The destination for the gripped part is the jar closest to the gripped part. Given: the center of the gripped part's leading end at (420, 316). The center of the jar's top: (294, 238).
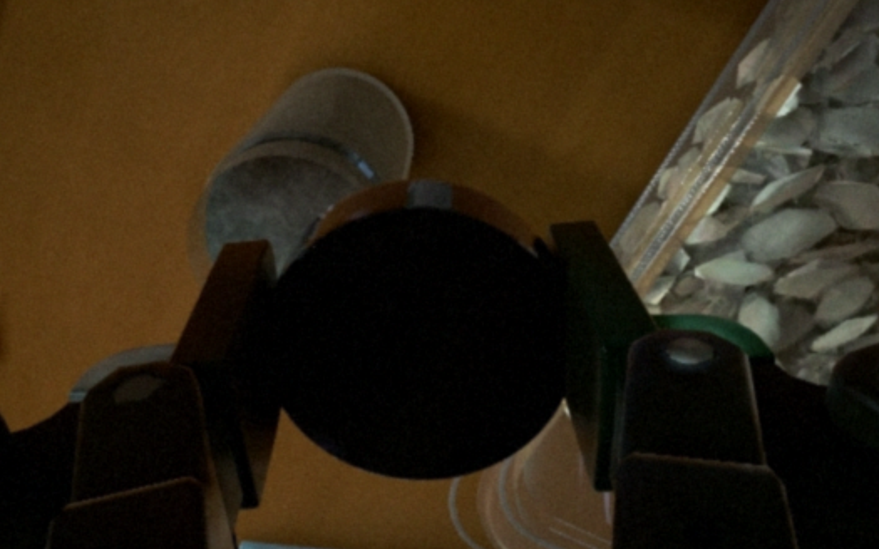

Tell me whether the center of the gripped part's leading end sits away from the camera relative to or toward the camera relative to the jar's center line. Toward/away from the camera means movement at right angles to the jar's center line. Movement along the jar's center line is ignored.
toward
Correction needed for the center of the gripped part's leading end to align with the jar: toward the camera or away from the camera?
away
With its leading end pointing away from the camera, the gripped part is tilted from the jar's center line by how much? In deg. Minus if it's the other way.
-1.5
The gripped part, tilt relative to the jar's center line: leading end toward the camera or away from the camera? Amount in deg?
toward, 1.5°
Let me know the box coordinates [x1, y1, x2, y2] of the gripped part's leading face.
[277, 179, 565, 433]
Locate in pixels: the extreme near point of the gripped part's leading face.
(465, 185)
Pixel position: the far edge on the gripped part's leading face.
(382, 428)
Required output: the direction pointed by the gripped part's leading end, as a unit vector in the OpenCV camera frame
[0.05, -0.47, 0.88]
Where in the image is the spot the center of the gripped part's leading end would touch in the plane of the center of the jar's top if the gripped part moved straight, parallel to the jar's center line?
(427, 224)
